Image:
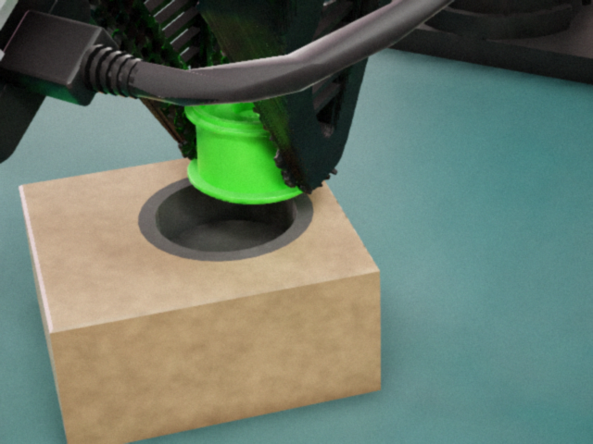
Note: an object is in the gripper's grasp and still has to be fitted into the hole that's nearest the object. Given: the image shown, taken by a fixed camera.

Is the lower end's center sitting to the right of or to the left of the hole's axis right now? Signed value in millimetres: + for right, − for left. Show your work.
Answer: Lower end at (254, 176), hole at (225, 213)
Gap along the axis ≈ 6.1 mm
Pushed straight in, it lands at (256, 196)
Its miss has a component of 31.3 px right
Scale that way ≈ 3.9 px/mm
Offset = 31.3 / 3.9 = 8.0 mm
Answer: 8.0
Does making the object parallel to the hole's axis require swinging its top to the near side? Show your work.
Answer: If it were straight, the object would be seen about 61° from end-on
It's seen about 63° from end-on
Its top leans 63 - 61 = 2° to the far side, so its lower end points to the near side
Answer: yes
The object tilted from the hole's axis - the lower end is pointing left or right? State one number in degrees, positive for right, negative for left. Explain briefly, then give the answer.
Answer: Lower end at (254, 176)
20 mm back along its center line: (253, 105)
If it were straight, that would be at (250, 106)
The difference has a component of 2.7 px right
At about 4.01 px/mm, that's 2.7 / 4.01 = 0.7 mm
Its top leans asin(0.7 / 20) = 2° that way, so its lower end points left
Answer: -2
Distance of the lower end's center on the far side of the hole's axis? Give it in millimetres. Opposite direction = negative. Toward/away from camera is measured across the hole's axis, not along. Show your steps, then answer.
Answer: Lower end at (254, 176), hole at (225, 213)
Gap along the axis ≈ 6.1 mm
Pushed straight in, it lands at (256, 196)
Its miss has a component of 14.4 px to the far side
Scale that way ≈ 1.98 px/mm
Offset = 14.4 / 1.98 = 7.3 mm
Answer: 7.3
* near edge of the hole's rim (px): (227, 251)
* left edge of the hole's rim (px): (154, 218)
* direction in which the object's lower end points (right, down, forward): [0.01, 0.88, 0.48]
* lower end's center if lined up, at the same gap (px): (224, 192)
